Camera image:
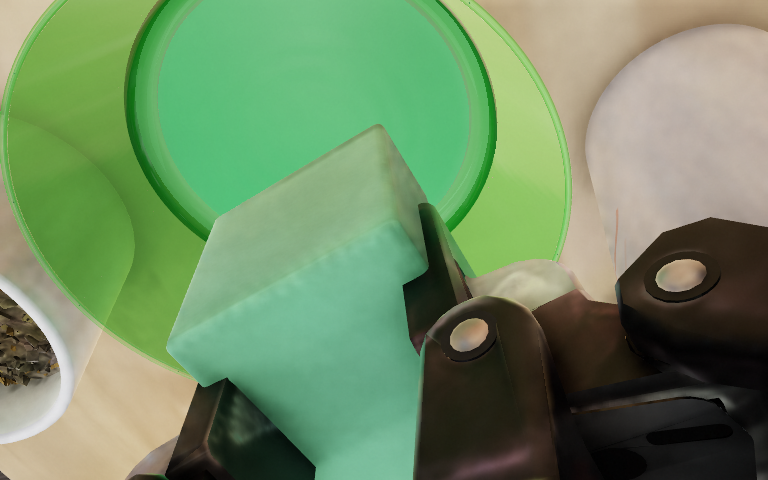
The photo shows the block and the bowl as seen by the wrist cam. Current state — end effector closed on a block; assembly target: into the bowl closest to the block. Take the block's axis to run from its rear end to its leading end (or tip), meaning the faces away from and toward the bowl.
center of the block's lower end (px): (395, 309)
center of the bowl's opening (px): (290, 229)
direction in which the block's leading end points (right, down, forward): [-0.05, -0.49, 0.87]
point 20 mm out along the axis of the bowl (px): (275, 292)
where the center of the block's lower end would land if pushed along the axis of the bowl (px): (395, 271)
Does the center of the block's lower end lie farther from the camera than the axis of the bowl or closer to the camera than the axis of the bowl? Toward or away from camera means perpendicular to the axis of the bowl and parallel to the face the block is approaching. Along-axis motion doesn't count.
farther
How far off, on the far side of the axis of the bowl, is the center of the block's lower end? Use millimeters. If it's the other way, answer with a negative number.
8.3
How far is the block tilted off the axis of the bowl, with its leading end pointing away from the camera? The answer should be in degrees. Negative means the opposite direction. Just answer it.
9
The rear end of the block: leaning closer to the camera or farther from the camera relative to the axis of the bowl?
closer
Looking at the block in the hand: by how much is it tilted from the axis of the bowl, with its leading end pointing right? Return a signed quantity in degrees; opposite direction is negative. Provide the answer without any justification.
-3
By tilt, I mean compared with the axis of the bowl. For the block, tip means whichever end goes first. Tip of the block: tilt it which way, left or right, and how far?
3° to the right
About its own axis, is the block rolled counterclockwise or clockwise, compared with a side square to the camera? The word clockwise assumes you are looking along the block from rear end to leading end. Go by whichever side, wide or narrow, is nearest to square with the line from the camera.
counterclockwise
